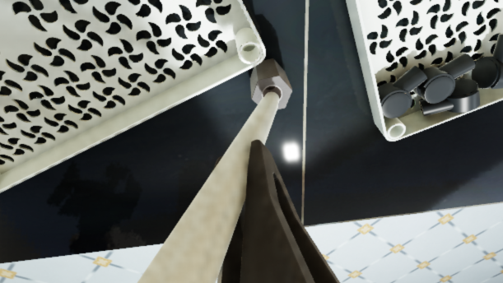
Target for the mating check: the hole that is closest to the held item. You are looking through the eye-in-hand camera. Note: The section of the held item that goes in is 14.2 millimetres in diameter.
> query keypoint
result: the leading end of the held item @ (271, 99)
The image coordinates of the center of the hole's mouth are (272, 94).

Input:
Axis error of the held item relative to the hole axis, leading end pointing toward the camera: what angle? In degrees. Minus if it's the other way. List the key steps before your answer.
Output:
Leading end at (271, 99)
50 mm back along its center line: (262, 117)
If it were straight, that would be at (279, 131)
The difference has a component of 15.5 px toward the camera
At about 1.3 px/mm, that's 15.5 / 1.3 = 11.9 mm
Its tail end leans asin(11.9 / 50) = 14° that way, so its leading end points away from the camera
So: -14
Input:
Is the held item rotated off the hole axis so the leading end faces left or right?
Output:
Right
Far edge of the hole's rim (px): (273, 102)
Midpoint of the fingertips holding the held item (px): (244, 154)
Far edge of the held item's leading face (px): (273, 106)
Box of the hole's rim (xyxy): [262, 86, 281, 103]
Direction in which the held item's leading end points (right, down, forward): [0.11, -0.35, 0.93]
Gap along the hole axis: 4.1 mm
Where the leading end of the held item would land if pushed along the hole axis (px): (271, 97)
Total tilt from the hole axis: 17°
